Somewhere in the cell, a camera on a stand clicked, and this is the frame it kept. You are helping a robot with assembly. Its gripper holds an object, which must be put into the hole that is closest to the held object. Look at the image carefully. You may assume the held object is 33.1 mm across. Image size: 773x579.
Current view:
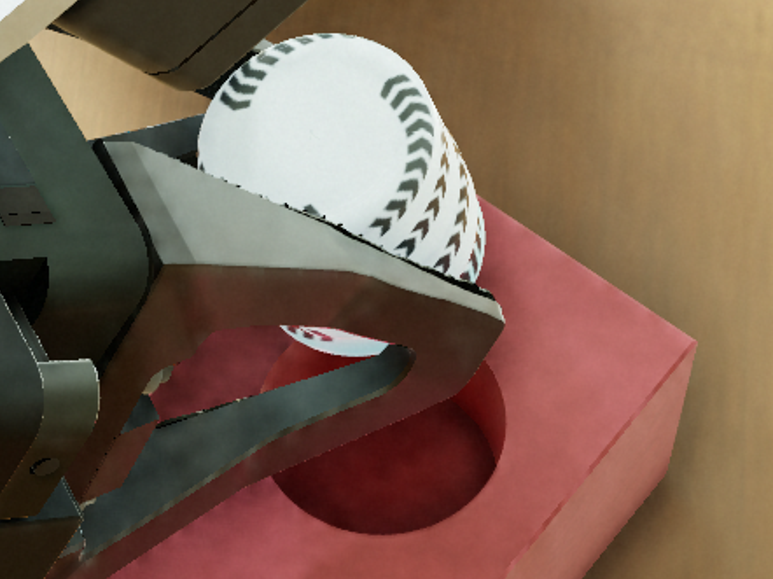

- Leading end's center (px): (370, 251)
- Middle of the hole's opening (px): (381, 420)
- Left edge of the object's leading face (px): (255, 260)
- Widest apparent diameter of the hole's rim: 250 px
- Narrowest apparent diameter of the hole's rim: 223 px
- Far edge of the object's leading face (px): (371, 147)
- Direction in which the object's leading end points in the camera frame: [0.17, 0.42, 0.89]
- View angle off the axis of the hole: 26.5°
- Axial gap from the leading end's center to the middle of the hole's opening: 7.0 mm
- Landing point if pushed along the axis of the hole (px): (369, 276)
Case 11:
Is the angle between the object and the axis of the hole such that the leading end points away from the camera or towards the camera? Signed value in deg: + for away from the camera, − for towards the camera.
3.5
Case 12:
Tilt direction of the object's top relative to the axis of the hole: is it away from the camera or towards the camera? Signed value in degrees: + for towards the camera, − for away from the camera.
3.5
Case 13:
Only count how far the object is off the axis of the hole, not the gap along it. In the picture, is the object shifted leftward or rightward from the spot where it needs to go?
It's shifted leftward.
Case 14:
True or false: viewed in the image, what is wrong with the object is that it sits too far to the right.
False
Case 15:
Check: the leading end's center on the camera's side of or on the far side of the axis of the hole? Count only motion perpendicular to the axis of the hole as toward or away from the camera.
Far side
